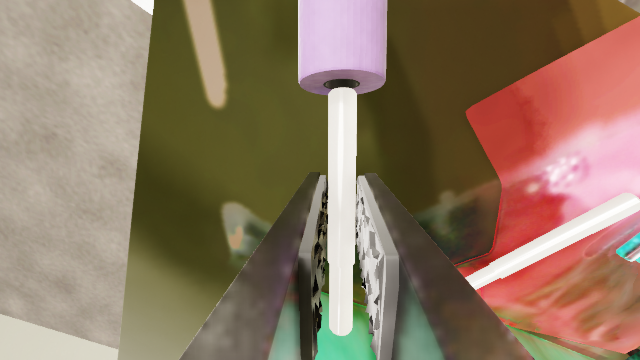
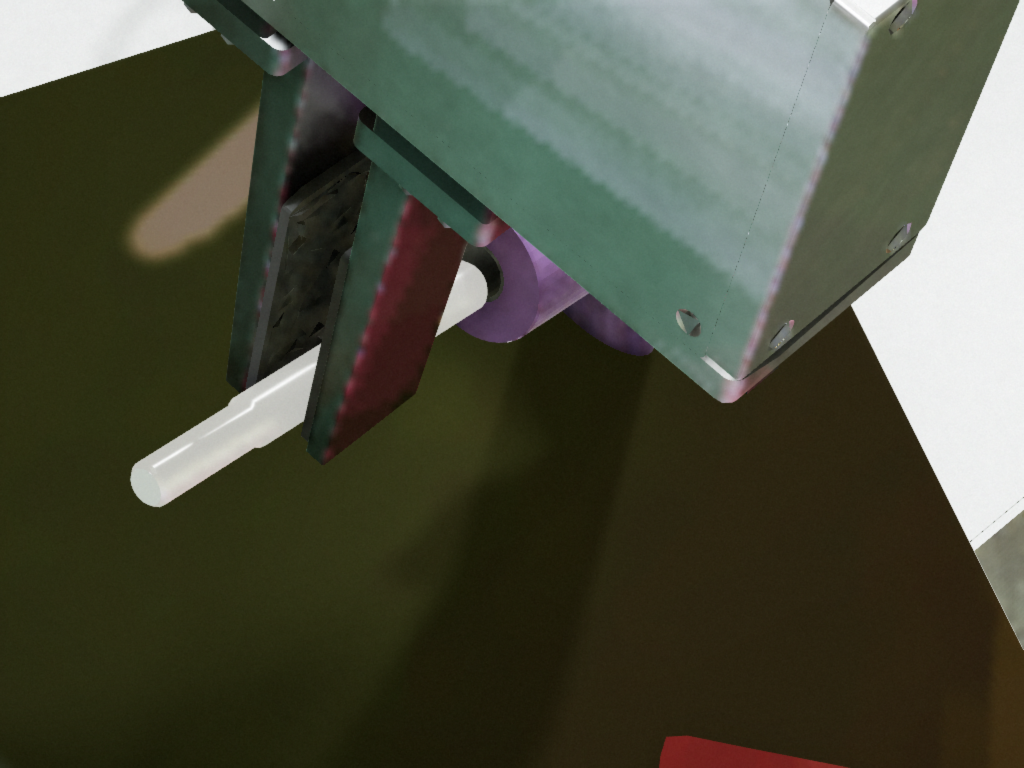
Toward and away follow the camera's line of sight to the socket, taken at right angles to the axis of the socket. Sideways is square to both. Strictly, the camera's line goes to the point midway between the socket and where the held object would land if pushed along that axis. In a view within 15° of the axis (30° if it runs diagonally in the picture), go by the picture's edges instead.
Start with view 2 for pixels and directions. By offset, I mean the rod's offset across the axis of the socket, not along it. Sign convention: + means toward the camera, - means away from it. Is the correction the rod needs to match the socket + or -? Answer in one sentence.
The correction is +.

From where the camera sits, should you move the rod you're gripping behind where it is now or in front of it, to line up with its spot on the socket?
In front

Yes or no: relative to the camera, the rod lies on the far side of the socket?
Yes

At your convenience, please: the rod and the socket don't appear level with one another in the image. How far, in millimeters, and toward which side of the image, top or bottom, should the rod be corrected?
Toward the top, 1.1 mm

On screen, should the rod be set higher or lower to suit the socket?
higher
